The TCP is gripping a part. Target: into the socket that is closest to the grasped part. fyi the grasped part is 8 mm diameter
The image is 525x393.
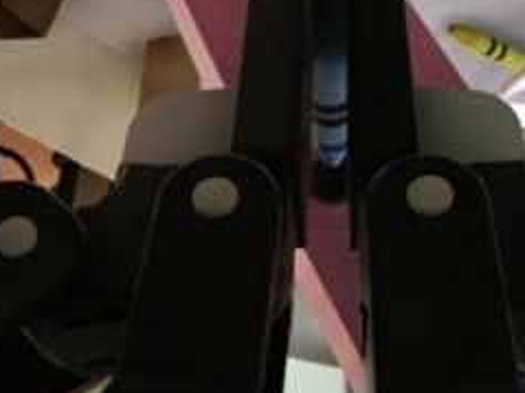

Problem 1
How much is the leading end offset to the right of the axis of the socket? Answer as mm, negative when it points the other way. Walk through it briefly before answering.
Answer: Leading end at (332, 161), socket at (332, 179)
Gap along the axis ≈ 9.4 mm
Pushed straight in, it lands at (333, 180)
Its miss has a component of 1.0 px to the right
Scale that way ≈ 5.1 px/mm
Offset = 1.0 / 5.1 = 0.2 mm
=> 0.2

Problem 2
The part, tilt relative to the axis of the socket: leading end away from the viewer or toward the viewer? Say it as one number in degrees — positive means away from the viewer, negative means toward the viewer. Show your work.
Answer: If it were straight, the part would be seen about 24° from end-on
It's seen about 29° from end-on
Its back end leans 29 - 24 = 5° away from the viewer, so its leading end points toward the viewer
=> -5

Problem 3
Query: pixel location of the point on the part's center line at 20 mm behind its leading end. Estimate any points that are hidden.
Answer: (331, 103)

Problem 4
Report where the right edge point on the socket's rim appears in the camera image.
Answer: (355, 178)

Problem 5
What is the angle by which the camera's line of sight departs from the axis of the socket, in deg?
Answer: 23

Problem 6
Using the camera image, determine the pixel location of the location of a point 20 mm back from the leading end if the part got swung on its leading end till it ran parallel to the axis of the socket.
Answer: (331, 112)
